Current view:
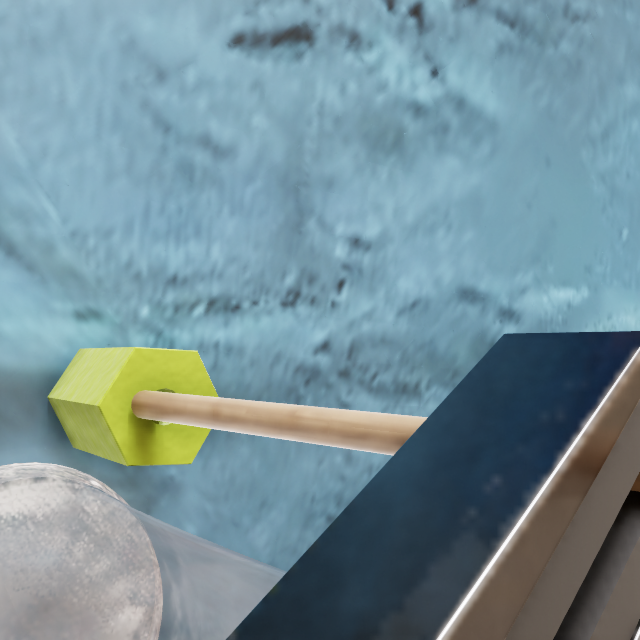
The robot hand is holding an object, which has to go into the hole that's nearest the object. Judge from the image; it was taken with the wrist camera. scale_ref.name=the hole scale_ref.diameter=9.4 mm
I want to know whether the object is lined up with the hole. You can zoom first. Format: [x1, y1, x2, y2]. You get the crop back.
[80, 360, 240, 520]
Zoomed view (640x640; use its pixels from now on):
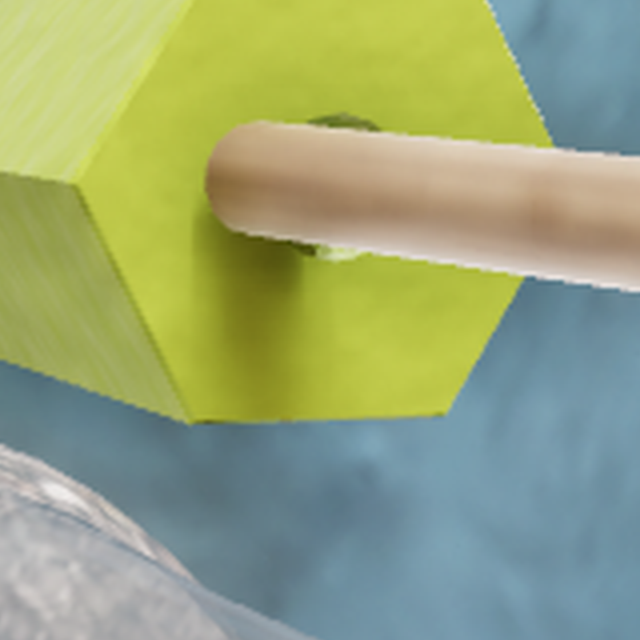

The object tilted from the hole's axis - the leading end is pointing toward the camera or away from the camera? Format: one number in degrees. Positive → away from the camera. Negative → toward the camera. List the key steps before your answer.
If it were straight, the object would be seen about 21° from end-on
It's seen about 29° from end-on
Its rear end leans 29 - 21 = 8° away from the camera, so its leading end points toward the camera
=> -8

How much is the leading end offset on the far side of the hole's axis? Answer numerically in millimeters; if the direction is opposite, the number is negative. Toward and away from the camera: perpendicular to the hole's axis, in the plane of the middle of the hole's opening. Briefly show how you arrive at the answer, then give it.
Leading end at (250, 177), hole at (337, 187)
Gap along the axis ≈ 0.7 mm
Pushed straight in, it lands at (246, 176)
Its miss has a component of 91.8 px toward the camera
Scale that way ≈ 15.08 px/mm
Offset = 91.8 / 15.08 = 6.1 mm
=> -6.1

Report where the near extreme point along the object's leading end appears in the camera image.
(200, 169)

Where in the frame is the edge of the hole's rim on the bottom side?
(324, 261)

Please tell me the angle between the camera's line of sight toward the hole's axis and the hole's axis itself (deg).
23°

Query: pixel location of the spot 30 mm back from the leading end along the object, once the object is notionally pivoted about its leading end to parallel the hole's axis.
(452, 205)

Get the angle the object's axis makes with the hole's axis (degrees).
8°
